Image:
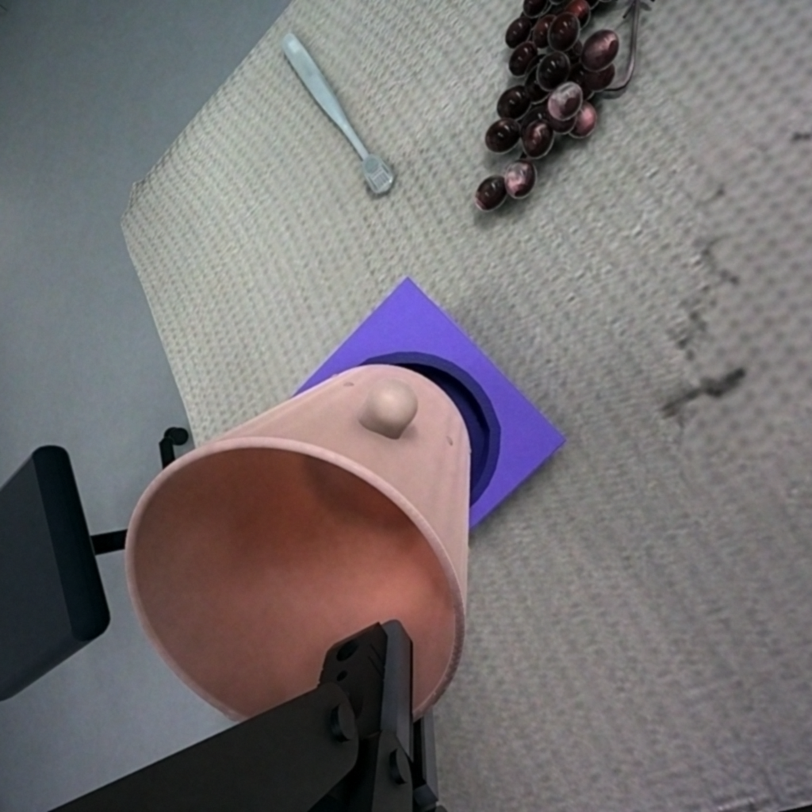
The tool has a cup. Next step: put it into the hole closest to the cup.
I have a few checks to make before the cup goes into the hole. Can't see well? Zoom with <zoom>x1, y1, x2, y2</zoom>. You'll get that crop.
<zoom>160, 190, 650, 680</zoom>
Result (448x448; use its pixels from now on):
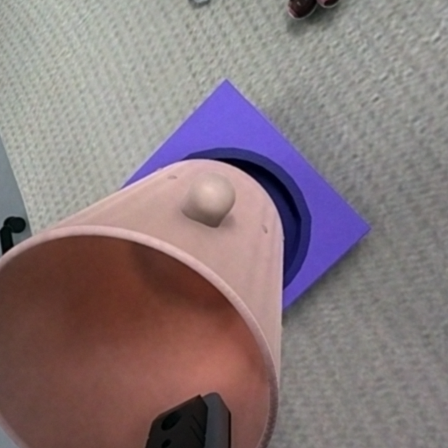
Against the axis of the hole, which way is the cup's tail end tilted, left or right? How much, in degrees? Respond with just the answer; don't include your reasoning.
11° left
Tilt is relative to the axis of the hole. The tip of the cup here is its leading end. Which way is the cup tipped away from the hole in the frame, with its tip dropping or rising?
rising
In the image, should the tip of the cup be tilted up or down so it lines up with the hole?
down
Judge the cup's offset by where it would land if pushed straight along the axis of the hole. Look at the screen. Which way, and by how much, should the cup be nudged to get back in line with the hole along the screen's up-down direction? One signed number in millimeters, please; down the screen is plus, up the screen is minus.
+3.8 mm
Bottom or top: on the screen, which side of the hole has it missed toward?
top
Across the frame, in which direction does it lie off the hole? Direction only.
left
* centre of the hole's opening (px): (227, 231)
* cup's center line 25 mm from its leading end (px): (190, 257)
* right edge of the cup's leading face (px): (282, 241)
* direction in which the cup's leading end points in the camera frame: [0.18, -0.27, 0.95]
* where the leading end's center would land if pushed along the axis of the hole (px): (206, 224)
